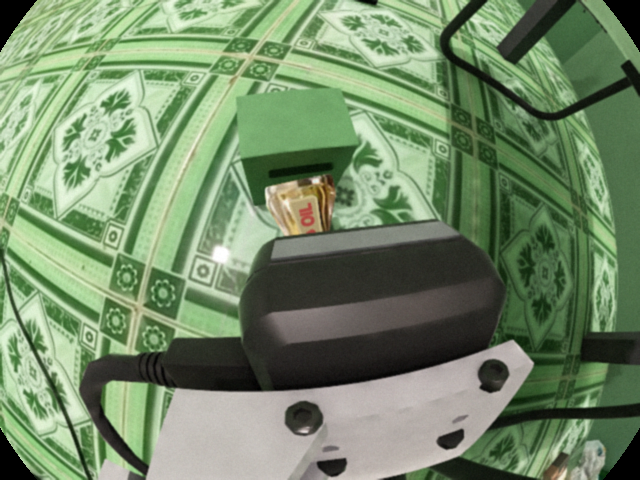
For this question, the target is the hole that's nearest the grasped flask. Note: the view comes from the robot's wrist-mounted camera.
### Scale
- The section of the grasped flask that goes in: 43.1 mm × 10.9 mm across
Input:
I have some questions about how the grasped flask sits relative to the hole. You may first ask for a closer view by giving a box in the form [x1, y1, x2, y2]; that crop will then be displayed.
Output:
[220, 130, 380, 290]
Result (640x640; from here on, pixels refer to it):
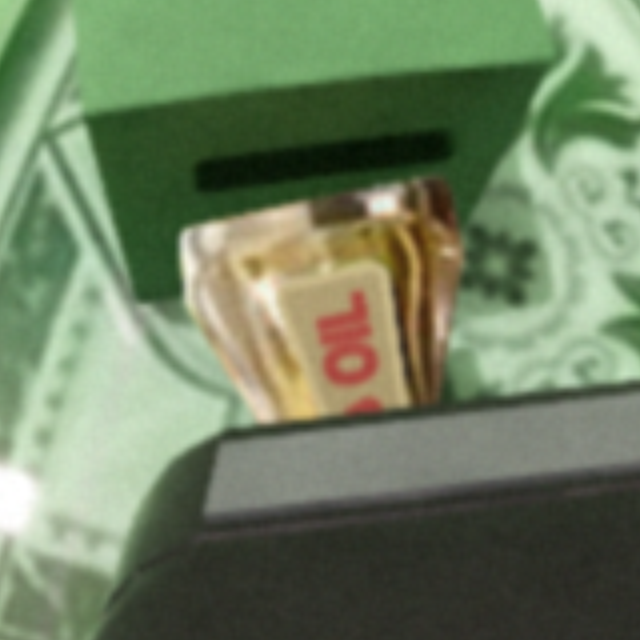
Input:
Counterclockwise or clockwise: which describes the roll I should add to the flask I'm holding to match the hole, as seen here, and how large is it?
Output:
Clockwise, 10°.
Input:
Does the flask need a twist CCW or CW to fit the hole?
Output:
It needs a 10° twist CW.
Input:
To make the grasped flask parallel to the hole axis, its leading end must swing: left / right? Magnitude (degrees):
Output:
0 degrees
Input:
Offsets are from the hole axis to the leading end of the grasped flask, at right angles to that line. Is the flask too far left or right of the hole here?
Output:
left
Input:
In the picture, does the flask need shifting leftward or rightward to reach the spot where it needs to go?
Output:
It needs shifting rightward.
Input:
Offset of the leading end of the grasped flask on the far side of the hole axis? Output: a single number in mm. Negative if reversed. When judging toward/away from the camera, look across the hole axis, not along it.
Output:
-5.9
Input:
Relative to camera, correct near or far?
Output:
Far
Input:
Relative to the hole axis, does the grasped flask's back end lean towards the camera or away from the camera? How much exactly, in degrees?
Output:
away, 4 degrees
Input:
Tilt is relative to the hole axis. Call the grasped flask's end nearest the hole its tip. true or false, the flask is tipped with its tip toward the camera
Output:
true
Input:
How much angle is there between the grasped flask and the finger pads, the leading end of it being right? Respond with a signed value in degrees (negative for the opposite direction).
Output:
-6
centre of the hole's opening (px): (329, 159)
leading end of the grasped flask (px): (313, 207)
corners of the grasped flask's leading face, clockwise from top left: (175, 226), (446, 169), (444, 191), (189, 245)
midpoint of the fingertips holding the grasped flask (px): (371, 513)
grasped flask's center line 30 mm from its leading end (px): (351, 392)
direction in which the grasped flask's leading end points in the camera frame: [-0.21, -0.97, 0.09]
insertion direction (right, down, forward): [-0.20, -0.97, 0.16]
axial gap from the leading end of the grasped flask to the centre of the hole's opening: 10.4 mm
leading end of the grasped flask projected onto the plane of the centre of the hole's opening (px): (302, 149)
